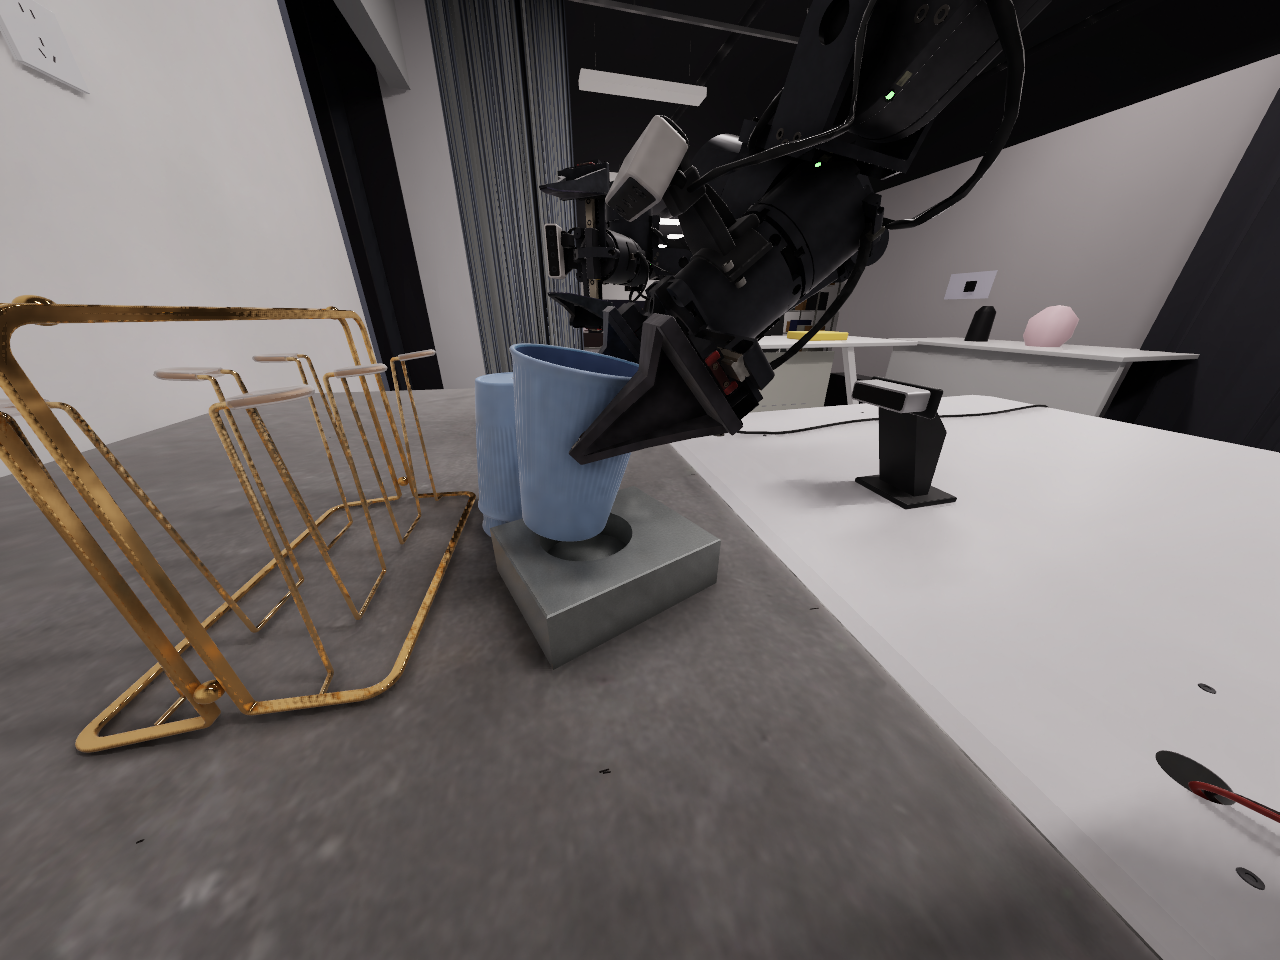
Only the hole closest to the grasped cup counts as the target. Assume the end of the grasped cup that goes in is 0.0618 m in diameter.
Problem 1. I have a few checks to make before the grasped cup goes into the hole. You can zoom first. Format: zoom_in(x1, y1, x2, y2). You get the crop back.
zoom_in(320, 240, 660, 580)
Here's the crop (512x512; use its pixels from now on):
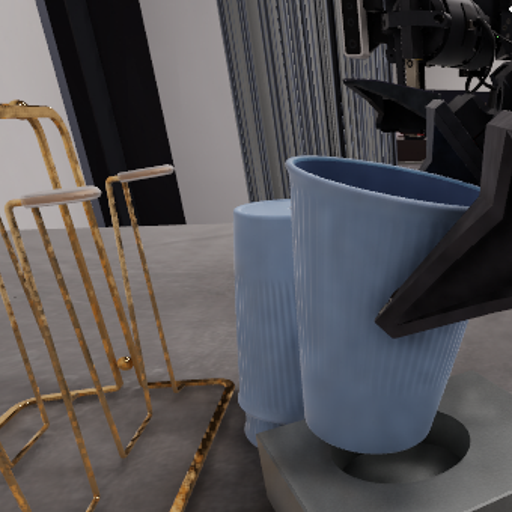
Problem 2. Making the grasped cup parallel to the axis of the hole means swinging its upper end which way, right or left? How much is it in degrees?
Left, 10.8°
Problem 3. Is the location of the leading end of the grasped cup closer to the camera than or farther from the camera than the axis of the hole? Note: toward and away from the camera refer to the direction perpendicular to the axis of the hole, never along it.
Farther
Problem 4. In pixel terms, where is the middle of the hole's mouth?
[401, 441]
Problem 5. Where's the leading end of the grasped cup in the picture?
[369, 419]
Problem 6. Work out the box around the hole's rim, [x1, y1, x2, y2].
[330, 407, 470, 483]
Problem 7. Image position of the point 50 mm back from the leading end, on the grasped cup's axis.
[382, 318]
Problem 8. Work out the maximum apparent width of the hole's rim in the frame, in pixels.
141 px
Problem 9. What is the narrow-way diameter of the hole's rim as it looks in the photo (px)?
75 px
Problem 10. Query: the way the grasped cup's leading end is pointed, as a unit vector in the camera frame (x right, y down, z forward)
[-0.19, 0.89, 0.40]
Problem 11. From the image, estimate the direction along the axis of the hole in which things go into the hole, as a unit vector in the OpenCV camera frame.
[0.00, 0.91, 0.41]
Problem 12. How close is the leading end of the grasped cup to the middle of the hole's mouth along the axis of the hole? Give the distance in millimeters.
7.9 mm
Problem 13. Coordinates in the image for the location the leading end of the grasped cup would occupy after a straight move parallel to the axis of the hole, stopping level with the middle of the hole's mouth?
[370, 434]
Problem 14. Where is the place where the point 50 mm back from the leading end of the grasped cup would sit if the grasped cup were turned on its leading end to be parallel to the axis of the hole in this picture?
[359, 316]
